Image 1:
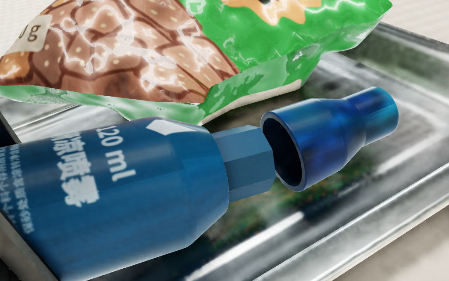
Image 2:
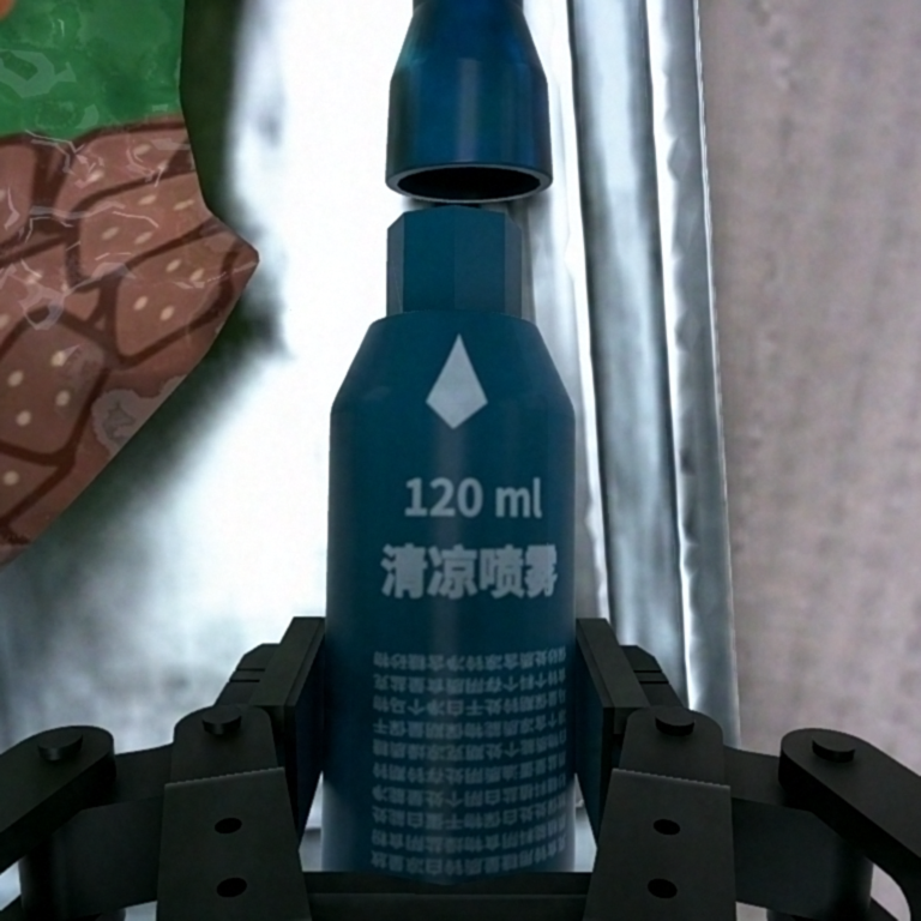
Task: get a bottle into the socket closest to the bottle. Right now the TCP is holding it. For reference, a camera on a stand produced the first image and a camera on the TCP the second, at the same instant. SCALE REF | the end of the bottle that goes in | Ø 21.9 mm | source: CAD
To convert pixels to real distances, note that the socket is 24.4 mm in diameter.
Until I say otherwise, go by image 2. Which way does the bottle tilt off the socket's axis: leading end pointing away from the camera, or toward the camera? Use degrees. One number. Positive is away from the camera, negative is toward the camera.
9
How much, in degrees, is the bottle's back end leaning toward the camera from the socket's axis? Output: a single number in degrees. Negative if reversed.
9
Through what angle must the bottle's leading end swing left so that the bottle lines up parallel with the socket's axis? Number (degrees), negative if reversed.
1
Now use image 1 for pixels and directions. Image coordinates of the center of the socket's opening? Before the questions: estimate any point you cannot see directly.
(281, 152)
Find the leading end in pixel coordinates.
(258, 157)
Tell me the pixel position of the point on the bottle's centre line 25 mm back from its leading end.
(189, 175)
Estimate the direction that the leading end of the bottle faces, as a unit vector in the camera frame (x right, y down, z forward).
[0.91, -0.22, 0.35]
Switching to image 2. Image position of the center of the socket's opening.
(468, 185)
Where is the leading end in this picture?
(454, 229)
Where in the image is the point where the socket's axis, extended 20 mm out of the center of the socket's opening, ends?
(469, 301)
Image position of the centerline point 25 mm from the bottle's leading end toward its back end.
(452, 370)
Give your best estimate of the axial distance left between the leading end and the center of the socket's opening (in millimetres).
7 mm
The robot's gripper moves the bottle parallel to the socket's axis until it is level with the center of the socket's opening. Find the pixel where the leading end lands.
(454, 185)
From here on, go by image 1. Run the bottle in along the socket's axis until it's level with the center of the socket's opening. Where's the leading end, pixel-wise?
(277, 149)
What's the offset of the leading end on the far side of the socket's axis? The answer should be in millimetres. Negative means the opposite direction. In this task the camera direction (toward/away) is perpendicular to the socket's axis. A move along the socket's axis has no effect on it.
2
